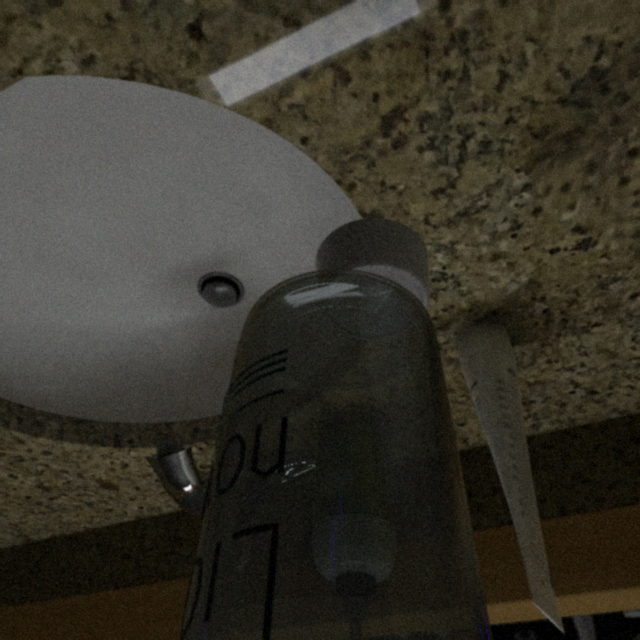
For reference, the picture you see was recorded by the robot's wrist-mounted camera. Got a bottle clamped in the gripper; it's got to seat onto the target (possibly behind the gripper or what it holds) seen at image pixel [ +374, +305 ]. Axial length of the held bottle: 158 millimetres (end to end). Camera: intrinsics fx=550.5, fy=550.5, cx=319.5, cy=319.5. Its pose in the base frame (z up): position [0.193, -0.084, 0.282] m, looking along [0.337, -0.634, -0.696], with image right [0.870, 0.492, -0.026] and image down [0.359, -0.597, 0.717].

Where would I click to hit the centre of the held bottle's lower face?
(338, 337)

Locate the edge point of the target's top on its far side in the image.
(374, 342)

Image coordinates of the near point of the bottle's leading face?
(333, 265)

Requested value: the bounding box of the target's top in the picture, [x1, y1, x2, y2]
[320, 264, 430, 341]

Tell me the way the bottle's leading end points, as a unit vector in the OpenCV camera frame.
[0.03, -0.71, 0.70]

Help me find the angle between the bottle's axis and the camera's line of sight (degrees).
47.2°

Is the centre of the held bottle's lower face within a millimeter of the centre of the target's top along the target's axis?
no

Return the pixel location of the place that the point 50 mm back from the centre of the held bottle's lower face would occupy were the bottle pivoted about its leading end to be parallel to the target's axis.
(337, 499)

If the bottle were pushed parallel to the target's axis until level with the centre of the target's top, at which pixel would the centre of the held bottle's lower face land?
(338, 311)

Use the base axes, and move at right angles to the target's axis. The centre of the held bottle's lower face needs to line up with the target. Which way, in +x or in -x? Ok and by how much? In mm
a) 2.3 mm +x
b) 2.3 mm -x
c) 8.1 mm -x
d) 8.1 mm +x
d

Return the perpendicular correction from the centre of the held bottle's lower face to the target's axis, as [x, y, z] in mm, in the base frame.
[8.1, 7.7, 0.0]

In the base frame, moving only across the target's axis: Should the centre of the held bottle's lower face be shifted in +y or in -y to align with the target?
+y

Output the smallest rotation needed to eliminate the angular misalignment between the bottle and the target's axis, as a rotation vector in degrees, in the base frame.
[0, 0, 0]

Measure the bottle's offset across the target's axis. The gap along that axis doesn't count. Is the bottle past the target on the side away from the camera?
Yes

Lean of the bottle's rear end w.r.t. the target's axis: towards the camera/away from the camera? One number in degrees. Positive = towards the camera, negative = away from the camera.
0.5
